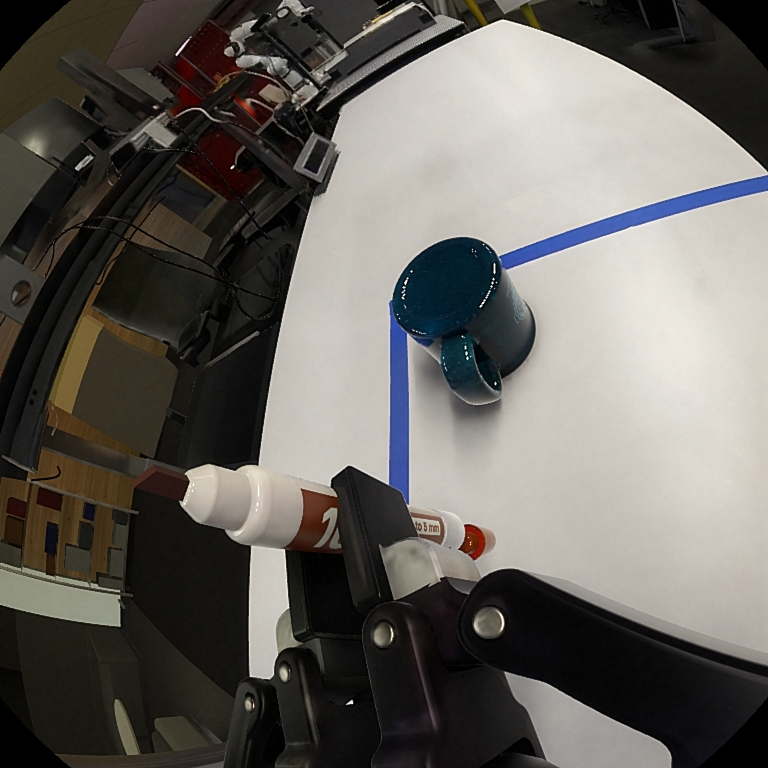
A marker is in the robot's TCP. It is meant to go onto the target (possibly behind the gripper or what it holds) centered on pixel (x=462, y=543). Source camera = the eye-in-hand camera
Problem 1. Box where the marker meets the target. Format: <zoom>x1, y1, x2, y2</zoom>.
<zoom>400, 490, 500, 590</zoom>
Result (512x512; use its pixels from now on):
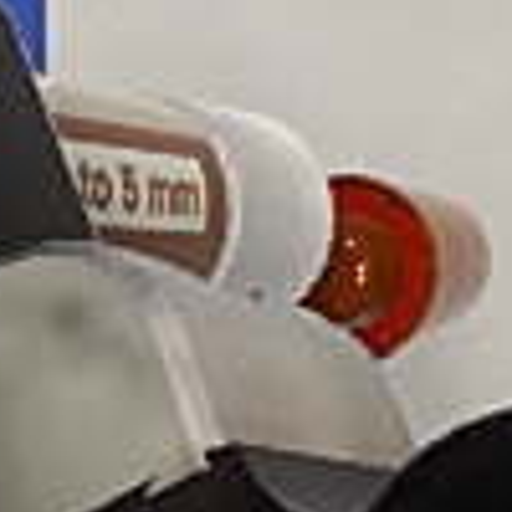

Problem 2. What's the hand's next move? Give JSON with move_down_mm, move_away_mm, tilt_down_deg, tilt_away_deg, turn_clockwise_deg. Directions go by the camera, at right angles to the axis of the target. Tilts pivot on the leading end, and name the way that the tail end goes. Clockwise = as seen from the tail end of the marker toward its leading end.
{"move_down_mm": 5.0, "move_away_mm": 2.7, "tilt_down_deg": 2, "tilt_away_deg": 0, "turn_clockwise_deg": 0}

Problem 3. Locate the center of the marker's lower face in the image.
[230, 222]

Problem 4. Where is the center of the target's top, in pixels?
[319, 274]

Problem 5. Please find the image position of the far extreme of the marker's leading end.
[132, 227]

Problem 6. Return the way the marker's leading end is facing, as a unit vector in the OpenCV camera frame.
[0.60, 0.39, 0.70]

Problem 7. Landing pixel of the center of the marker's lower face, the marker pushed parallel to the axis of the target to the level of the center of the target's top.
[344, 219]

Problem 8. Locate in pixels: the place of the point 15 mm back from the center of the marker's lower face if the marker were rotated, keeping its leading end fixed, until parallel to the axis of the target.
[137, 223]
